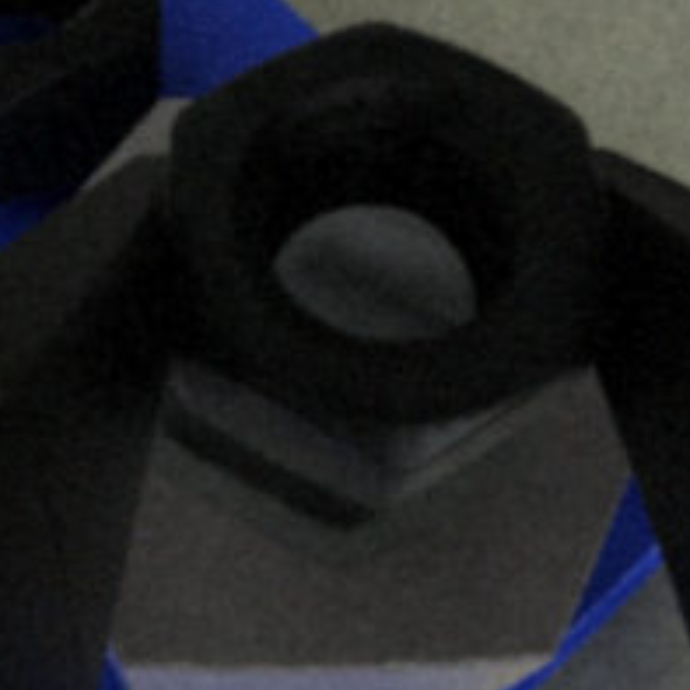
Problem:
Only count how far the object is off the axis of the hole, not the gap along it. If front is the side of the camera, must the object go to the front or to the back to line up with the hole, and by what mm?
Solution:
To the back, 4.4 mm.
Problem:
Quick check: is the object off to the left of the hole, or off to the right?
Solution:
It's off to the right.
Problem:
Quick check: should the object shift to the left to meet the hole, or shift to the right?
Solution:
It should shift to the left.
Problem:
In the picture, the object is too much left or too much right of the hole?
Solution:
Too much right
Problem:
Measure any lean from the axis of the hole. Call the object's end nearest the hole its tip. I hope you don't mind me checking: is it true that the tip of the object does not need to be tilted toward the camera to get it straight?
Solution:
No
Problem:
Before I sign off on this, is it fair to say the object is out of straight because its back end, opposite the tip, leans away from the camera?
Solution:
No
